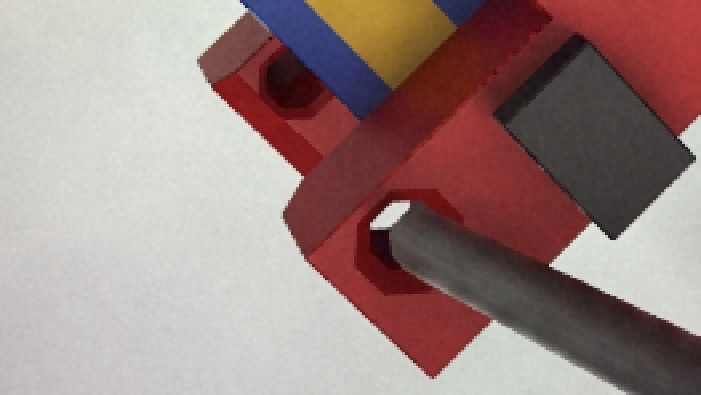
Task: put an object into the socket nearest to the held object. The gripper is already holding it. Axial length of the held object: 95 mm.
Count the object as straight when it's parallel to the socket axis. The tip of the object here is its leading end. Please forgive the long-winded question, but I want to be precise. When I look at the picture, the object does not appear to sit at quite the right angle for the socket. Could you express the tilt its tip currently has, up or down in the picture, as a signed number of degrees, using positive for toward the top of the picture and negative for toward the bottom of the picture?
-7.1°

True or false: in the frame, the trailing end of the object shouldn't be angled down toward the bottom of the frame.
False

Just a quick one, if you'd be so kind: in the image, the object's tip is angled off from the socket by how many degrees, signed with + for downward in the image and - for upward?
+7.1°

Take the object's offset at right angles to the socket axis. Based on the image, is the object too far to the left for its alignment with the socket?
Yes

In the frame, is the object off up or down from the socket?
up

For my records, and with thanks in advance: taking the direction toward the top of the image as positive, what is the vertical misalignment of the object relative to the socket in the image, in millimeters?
+2.1 mm

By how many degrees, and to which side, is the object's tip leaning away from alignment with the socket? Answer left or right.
9.9 degrees, left

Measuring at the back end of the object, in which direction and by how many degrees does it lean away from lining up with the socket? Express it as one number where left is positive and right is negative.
-9.9°
